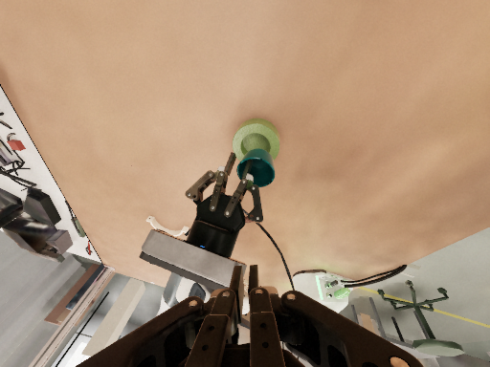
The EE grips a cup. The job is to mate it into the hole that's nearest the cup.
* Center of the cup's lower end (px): [259, 158]
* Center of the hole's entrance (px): [255, 147]
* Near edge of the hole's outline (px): [258, 133]
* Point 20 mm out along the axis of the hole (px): [254, 152]
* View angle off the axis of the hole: 27 degrees
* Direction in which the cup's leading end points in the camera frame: [0.20, -0.67, 0.71]
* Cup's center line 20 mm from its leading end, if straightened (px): [258, 164]
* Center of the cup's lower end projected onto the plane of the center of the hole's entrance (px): [261, 150]
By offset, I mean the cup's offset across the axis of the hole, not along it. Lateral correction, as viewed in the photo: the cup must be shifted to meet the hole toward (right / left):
Left
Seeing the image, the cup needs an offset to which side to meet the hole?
The left
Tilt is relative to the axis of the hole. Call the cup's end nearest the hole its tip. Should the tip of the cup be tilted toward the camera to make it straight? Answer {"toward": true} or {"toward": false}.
{"toward": false}
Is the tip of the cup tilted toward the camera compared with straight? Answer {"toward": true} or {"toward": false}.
{"toward": true}
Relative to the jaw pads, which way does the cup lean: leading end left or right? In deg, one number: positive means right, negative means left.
-8
